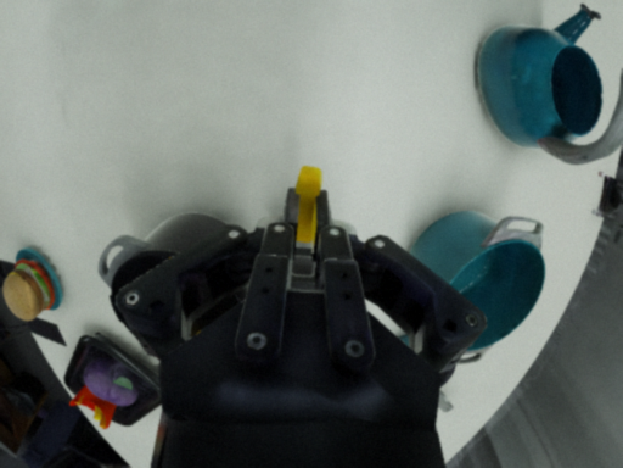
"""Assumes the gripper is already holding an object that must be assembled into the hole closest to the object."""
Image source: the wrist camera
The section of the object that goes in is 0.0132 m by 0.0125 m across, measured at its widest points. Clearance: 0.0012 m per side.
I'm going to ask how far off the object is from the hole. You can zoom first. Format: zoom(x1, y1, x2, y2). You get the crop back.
zoom(210, 200, 360, 350)
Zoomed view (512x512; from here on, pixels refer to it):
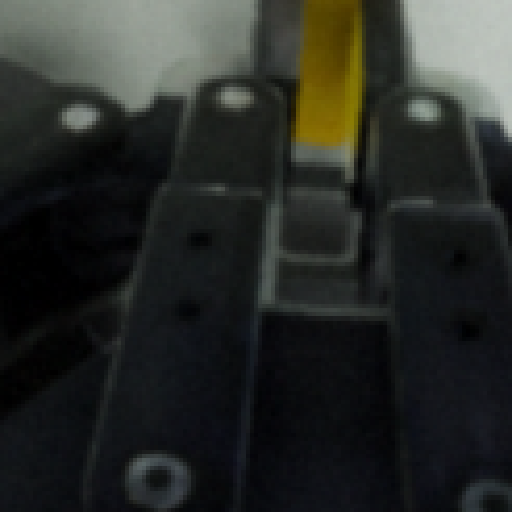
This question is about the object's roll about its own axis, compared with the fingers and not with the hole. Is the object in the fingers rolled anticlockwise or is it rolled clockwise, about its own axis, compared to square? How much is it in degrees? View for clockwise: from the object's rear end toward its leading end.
8 deg clockwise
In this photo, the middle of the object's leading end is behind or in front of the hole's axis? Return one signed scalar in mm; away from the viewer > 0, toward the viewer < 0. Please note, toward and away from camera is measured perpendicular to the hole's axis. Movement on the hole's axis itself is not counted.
5.7
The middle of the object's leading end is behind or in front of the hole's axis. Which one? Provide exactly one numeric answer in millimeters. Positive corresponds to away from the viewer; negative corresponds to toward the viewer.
5.7
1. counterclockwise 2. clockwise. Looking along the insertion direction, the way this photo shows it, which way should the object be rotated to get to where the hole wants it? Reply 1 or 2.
1
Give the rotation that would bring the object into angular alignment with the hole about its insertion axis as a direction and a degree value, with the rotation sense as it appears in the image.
anticlockwise 9 deg
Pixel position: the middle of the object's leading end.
[318, 127]
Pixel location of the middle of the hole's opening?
[314, 225]
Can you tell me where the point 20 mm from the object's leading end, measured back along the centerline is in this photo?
[325, 55]
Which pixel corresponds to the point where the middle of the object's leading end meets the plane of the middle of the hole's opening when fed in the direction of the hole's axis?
[313, 202]
